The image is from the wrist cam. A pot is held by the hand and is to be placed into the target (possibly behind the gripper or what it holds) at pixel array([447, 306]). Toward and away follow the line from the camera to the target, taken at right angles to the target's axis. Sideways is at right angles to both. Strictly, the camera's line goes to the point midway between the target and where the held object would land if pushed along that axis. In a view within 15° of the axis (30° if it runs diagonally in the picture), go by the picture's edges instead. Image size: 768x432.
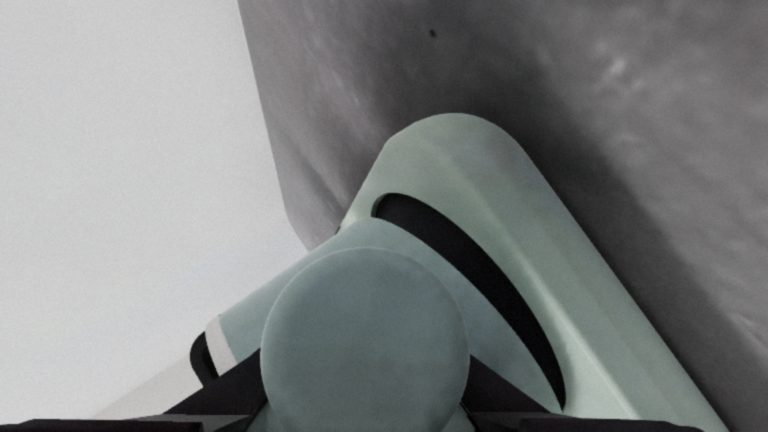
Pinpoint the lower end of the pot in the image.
[438, 328]

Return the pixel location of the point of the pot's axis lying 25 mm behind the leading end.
[406, 359]

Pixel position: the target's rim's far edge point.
[421, 329]

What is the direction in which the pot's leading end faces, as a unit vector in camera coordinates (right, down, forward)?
[0.75, -0.56, 0.36]

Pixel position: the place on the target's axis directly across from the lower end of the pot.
[427, 322]

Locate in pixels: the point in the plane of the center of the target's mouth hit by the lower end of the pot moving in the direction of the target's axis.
[459, 312]

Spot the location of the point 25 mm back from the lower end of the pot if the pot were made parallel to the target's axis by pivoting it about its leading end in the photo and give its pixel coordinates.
[404, 356]

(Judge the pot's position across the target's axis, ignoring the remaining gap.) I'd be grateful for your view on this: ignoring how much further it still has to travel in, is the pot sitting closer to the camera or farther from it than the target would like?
closer

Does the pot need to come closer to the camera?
No.

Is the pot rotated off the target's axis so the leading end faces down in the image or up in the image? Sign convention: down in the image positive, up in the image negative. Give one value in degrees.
-4

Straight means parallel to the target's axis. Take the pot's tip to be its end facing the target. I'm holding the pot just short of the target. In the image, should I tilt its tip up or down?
Down

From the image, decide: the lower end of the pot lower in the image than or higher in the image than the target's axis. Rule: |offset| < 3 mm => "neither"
lower

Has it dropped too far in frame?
Yes
